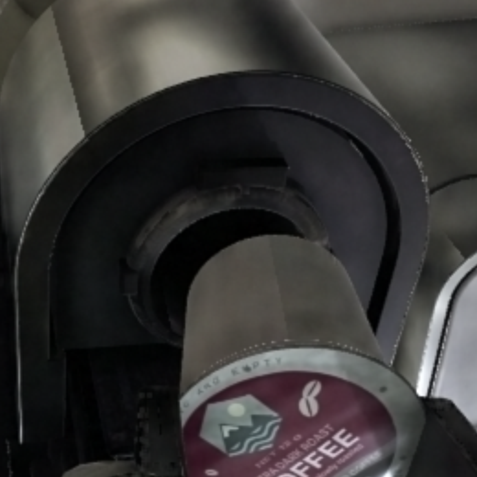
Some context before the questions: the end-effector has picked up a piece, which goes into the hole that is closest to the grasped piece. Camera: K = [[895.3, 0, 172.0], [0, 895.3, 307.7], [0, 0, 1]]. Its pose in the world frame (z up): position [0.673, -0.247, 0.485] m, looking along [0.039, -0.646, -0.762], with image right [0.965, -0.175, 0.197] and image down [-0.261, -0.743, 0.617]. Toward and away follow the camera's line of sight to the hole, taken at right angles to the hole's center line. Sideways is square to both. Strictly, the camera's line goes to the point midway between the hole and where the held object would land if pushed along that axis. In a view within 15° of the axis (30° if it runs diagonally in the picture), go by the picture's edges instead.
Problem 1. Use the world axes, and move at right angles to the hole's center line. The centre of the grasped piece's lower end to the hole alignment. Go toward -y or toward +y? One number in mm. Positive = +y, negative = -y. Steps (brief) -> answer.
Move to the right ≈ -6.1 mm, along [0.98, 0.19, 0.00]
Move away from the viewer ≈ 21.8 mm, along [0.19, -0.98, 0.00]
y: -6.1 × 0.19 + 21.8 × -0.98 = -22.5 mm
Answer: -22.5
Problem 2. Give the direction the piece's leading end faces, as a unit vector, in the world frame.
[0.18, -0.05, -0.98]
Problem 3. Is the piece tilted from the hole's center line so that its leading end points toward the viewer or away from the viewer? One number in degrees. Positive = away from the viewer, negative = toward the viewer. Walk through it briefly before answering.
Leading end at (269, 302)
30 mm back along its center line: (284, 394)
If it were straight, that would be at (311, 393)
The difference has a component of 8.3 px toward the viewer
At about 3.37 px/mm, that's 8.3 / 3.37 = 2.5 mm
Its back end leans asin(2.5 / 30) = 5° that way, so its leading end points away from the viewer
Answer: 5
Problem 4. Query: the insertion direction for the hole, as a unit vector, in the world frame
[0.00, 0.00, -1.00]
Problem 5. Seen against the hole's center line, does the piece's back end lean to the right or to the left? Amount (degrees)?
left, 10°
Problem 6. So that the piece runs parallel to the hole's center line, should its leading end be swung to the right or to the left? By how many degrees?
left, 10°
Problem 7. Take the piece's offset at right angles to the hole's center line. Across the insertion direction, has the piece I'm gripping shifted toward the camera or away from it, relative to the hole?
It has shifted toward the camera.
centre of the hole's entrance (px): (232, 279)
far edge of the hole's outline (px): (257, 335)
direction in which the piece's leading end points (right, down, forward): [-0.01, -0.62, 0.79]
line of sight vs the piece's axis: 38°
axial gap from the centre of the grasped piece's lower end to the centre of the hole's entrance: 38.4 mm
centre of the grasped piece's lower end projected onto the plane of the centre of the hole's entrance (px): (227, 211)
